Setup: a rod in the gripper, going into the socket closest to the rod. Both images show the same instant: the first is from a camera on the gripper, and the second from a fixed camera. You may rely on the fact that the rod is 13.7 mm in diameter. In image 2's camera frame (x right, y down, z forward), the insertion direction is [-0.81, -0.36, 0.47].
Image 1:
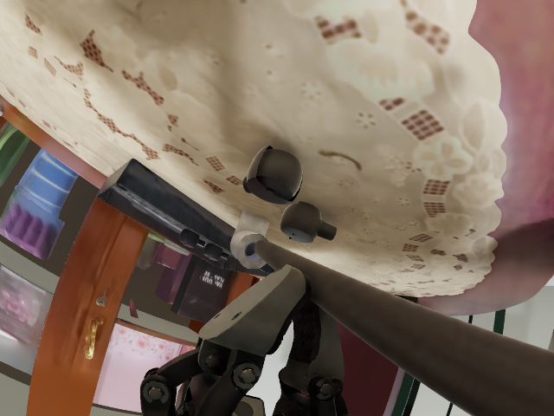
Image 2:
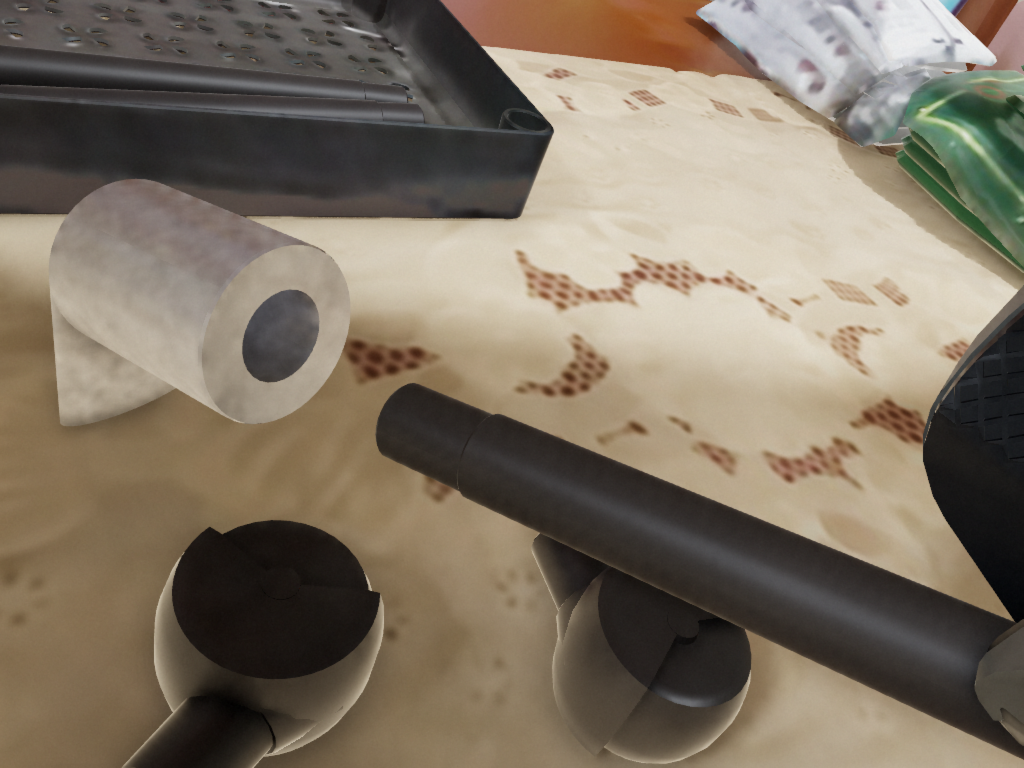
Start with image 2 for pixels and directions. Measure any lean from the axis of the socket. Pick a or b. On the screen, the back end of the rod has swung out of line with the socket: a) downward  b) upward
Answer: b

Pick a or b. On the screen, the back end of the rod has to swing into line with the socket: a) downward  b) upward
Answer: a

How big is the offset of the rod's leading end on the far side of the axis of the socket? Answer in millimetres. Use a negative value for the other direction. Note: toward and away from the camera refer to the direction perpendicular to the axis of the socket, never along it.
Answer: 5

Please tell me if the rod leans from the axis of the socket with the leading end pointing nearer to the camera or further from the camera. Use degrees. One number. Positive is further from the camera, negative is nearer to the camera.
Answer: -1

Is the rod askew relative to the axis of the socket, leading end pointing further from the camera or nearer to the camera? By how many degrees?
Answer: Nearer, 1°

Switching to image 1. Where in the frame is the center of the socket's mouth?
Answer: (253,251)

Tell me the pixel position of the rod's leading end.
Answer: (262,247)

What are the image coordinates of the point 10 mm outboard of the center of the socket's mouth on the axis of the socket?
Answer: (256,252)

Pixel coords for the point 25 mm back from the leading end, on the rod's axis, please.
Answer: (268,252)

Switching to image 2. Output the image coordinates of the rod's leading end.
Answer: (399,419)

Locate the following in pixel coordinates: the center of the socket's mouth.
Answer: (282,336)

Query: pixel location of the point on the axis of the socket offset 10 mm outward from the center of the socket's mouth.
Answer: (323,356)

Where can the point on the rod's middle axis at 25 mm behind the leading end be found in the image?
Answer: (531,476)

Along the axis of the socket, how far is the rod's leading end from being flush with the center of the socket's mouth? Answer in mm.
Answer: 25 mm

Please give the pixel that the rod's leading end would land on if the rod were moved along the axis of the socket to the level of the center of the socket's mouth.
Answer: (291,364)

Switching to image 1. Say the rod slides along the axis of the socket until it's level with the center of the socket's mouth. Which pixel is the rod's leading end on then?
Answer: (255,244)
